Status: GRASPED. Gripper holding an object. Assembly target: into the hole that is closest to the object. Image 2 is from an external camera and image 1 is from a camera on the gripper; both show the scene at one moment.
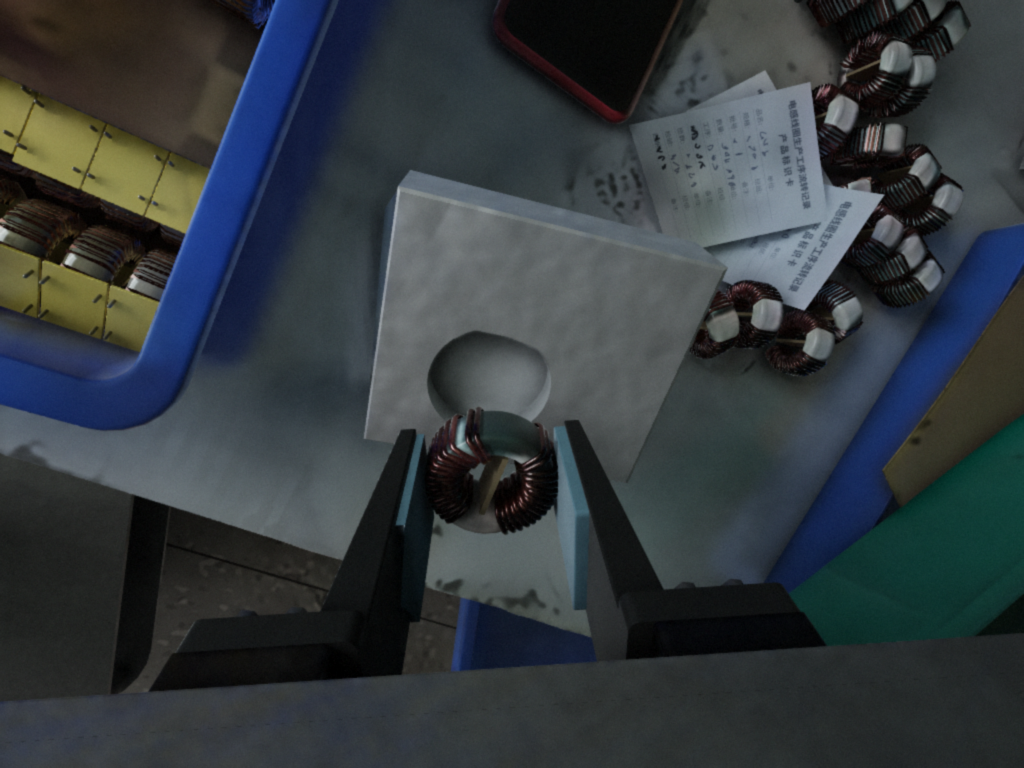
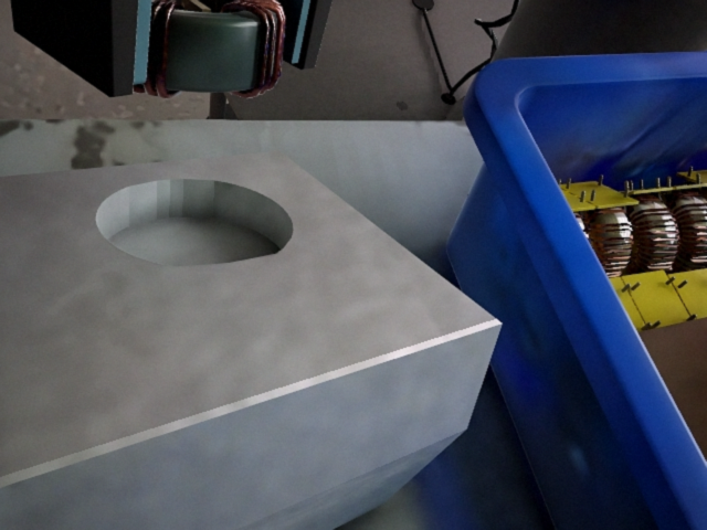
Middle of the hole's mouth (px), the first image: [489, 385]
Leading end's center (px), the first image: [491, 452]
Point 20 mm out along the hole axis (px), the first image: [490, 419]
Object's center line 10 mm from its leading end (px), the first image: [492, 475]
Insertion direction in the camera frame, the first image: [-0.05, -0.51, 0.86]
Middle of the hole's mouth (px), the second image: [198, 218]
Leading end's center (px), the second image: [186, 78]
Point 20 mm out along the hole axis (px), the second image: [202, 130]
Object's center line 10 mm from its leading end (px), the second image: [187, 26]
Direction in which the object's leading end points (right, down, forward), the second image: [-0.15, 0.86, 0.50]
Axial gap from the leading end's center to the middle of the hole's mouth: 29.1 mm
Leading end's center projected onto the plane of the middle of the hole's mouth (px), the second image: [181, 208]
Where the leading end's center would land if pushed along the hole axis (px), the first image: [490, 399]

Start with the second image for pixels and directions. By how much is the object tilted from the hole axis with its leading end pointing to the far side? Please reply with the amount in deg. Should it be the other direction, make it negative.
0

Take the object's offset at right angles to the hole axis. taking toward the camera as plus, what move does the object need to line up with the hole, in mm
+4.1 mm

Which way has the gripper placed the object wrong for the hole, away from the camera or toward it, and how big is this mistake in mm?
Away from the camera, 4.1 mm.
